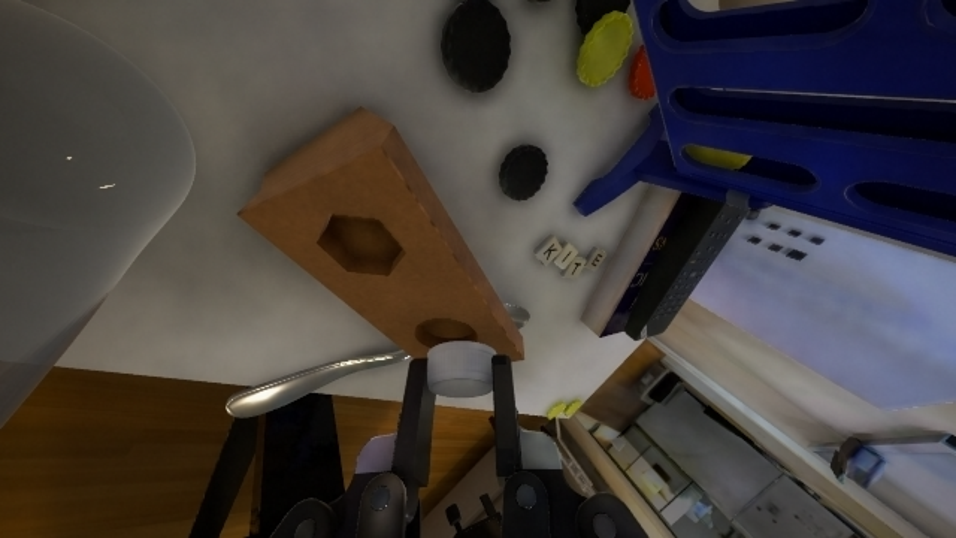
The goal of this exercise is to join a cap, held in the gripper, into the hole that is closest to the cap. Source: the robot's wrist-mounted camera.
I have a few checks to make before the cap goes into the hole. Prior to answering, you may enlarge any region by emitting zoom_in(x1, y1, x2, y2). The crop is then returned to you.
zoom_in(350, 240, 540, 430)
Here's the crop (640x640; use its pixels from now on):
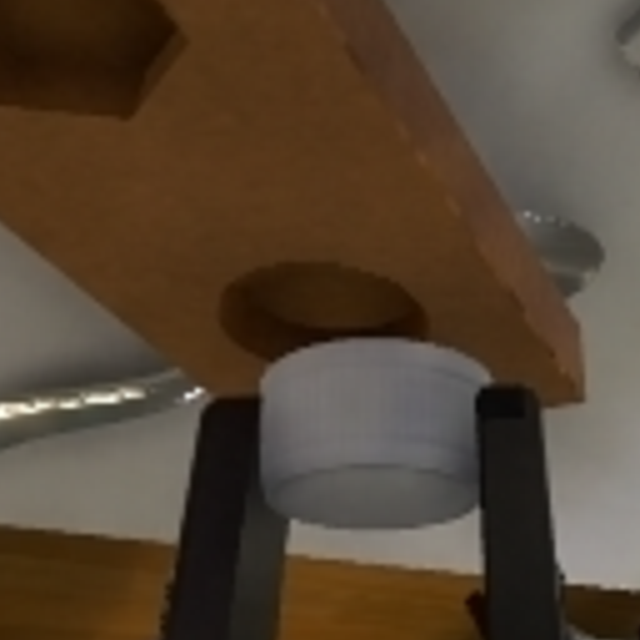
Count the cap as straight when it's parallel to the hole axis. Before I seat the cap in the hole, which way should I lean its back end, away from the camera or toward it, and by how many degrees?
Toward the camera, by 4 degrees.
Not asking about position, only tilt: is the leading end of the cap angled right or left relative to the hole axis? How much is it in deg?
4 degrees left
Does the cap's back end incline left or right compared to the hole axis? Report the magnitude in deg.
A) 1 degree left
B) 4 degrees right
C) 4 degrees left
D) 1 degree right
B
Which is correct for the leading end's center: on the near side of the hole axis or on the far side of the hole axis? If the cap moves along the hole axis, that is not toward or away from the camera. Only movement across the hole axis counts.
near side
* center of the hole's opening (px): (323, 322)
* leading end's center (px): (377, 388)
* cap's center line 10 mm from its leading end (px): (375, 472)
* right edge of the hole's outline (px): (428, 333)
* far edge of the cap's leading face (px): (369, 430)
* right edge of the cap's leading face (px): (491, 392)
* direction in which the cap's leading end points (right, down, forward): [-0.01, -0.78, 0.63]
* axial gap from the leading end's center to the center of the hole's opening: 15.6 mm
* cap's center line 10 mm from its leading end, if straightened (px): (370, 470)
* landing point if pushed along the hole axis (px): (386, 278)
